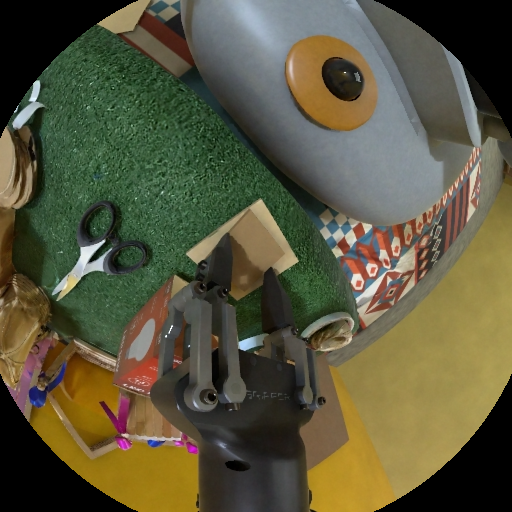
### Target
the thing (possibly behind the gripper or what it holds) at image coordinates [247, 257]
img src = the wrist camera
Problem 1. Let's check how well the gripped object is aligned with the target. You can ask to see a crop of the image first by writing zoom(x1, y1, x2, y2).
zoom(150, 120, 360, 330)
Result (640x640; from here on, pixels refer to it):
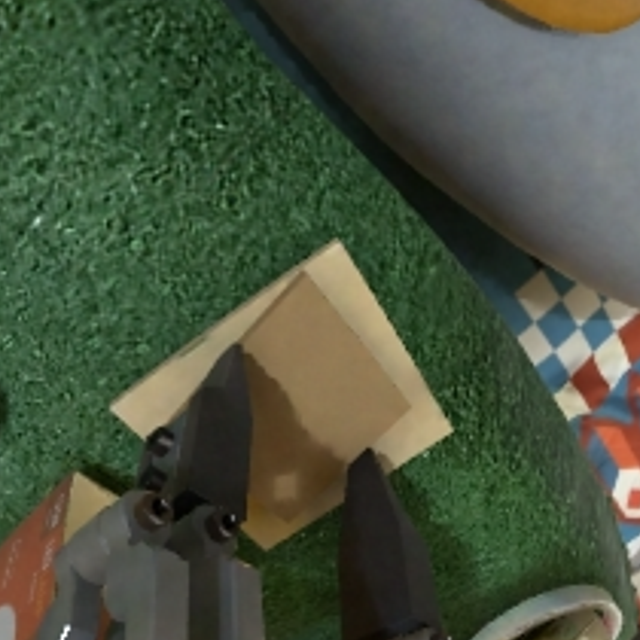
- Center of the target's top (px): (296, 420)
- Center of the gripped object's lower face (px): (293, 406)
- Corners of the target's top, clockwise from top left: (107, 408), (338, 240), (459, 429), (266, 551)
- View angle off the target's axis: 35 deg
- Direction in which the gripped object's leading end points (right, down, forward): [-0.23, -0.51, 0.83]
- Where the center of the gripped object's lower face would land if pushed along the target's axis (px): (291, 403)
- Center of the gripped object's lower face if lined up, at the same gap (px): (297, 423)
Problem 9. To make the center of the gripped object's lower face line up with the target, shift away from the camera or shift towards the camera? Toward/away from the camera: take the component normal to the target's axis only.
Away
